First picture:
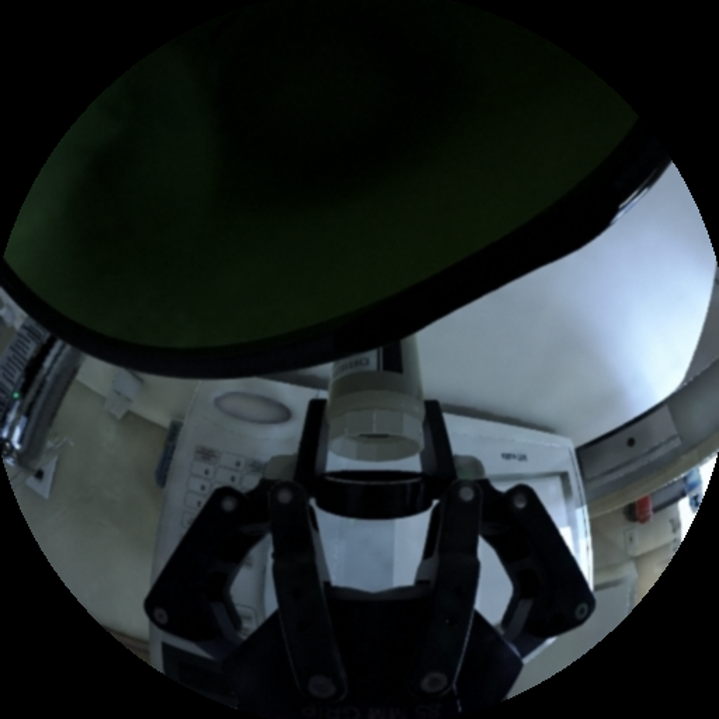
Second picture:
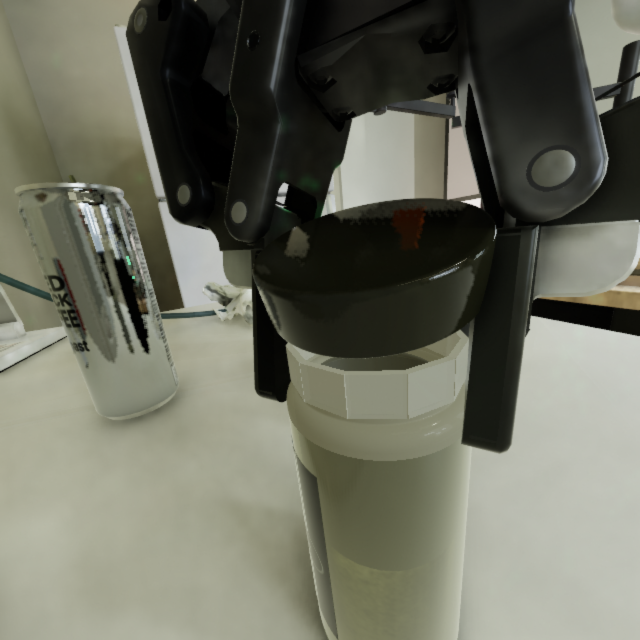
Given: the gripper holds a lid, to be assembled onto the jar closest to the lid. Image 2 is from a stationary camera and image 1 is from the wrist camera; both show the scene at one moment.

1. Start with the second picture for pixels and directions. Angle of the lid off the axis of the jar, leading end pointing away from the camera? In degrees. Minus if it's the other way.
19
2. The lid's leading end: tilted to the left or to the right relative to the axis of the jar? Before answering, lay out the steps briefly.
Leading end at (369, 286)
10 mm back along its center line: (362, 242)
If it were straight, that would be at (366, 238)
The difference has a component of 4.3 px to the left
At about 5.04 px/mm, that's 4.3 / 5.04 = 0.9 mm
Its tail end leans asin(0.9 / 10) = 5° that way, so its leading end points to the right
Answer: right
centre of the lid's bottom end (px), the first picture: (374, 475)
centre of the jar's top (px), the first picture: (375, 449)
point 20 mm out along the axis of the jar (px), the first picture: (374, 498)
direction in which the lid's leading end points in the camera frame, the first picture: [0.02, -0.95, 0.32]
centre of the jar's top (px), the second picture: (371, 333)
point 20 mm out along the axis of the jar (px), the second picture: (366, 242)
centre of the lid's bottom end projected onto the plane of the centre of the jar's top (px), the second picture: (371, 332)
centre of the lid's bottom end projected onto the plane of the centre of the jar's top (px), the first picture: (375, 449)
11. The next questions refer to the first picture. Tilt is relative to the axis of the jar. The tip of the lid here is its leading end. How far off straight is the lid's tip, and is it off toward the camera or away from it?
19°, toward the camera
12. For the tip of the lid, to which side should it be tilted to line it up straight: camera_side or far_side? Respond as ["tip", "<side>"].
["tip", "far_side"]
